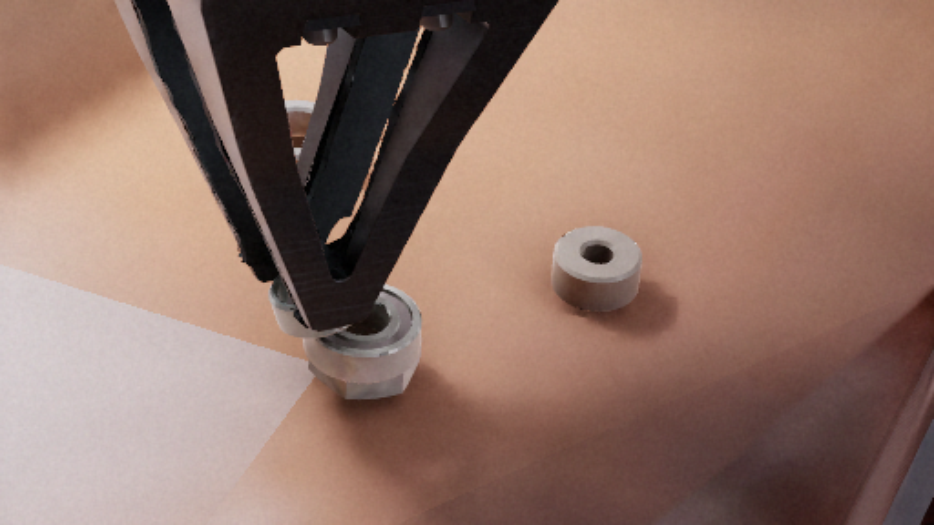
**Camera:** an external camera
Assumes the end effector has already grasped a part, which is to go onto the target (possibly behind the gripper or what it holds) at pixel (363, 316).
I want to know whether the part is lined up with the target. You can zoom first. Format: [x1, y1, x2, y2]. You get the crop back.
[160, 160, 480, 480]
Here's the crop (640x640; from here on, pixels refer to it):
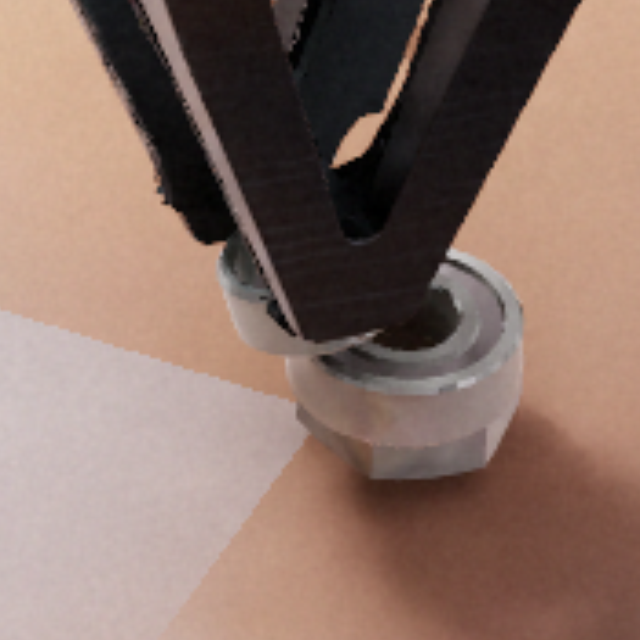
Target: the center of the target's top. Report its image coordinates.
[406, 312]
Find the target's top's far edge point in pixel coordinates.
[408, 237]
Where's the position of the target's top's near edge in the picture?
[403, 389]
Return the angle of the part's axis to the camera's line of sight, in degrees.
58.1
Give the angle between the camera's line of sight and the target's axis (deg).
50.4
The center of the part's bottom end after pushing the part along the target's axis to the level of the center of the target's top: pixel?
[329, 338]
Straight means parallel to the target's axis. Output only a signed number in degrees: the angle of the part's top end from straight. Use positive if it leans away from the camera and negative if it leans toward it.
5.6
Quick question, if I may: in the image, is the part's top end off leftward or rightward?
It is off 18.2° leftward.
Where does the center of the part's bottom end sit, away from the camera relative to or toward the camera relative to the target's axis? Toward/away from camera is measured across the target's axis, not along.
Toward
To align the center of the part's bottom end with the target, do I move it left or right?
Right
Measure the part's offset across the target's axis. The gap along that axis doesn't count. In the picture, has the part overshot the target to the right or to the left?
It has overshot to the left.
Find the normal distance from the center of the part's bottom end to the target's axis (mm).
8
